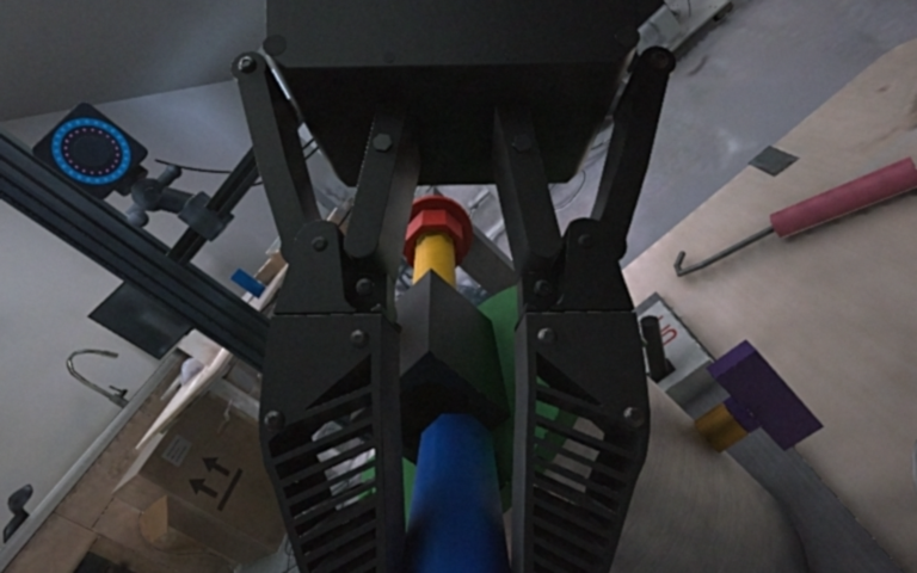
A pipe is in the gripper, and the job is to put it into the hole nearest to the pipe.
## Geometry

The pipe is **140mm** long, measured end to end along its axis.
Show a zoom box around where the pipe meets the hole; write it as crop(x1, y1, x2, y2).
crop(330, 283, 620, 573)
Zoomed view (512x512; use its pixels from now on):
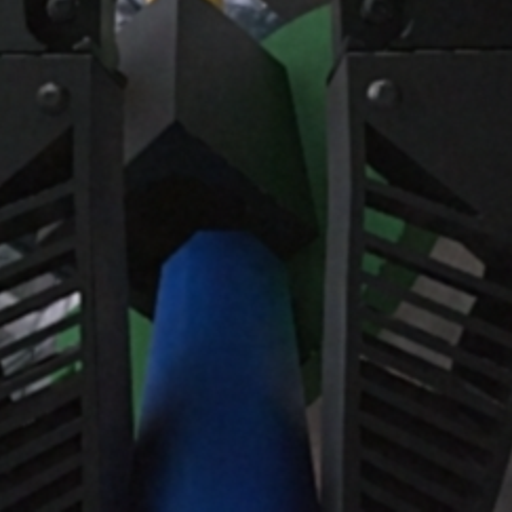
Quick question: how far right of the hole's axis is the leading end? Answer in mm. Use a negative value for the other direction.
8
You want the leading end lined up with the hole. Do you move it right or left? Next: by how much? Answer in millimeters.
Left, 8 mm
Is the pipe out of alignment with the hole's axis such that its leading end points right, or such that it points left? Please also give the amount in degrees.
Right, 2°
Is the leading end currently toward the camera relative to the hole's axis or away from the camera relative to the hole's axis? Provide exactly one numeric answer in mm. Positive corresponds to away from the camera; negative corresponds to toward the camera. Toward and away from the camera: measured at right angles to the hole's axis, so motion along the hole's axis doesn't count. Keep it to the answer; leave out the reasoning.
4
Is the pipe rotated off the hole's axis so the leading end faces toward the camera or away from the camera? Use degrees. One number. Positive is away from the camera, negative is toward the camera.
16
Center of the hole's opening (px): (179, 240)
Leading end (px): (224, 284)
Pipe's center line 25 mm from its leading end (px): (223, 361)
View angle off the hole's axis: 40°
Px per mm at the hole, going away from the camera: 4.2
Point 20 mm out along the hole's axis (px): (177, 320)
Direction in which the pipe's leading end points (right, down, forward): [0.00, -0.16, 0.99]
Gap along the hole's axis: 7 mm
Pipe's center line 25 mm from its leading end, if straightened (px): (228, 398)
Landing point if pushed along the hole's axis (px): (222, 257)
